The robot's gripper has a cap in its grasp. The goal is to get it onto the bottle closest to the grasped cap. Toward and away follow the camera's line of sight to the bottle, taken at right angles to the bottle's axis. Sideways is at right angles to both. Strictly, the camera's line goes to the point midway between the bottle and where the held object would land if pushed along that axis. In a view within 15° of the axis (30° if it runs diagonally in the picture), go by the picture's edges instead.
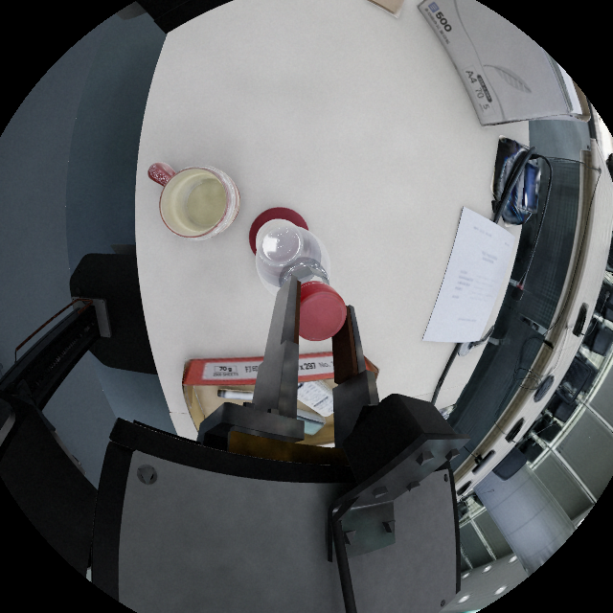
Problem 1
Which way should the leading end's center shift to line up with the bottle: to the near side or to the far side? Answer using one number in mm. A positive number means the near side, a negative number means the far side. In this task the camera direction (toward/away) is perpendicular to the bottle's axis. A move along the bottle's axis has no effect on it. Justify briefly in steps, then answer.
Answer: Leading end at (312, 305), bottle at (311, 293)
Gap along the axis ≈ 2.9 mm
Pushed straight on, it lands at (311, 303)
Its miss has a component of 8.9 px to the far side
Scale that way ≈ 1.48 px/mm
Offset = 8.9 / 1.48 = 6.0 mm
So: +6.0
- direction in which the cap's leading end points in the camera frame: [-0.24, -0.40, 0.89]
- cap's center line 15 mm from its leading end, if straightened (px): (318, 316)
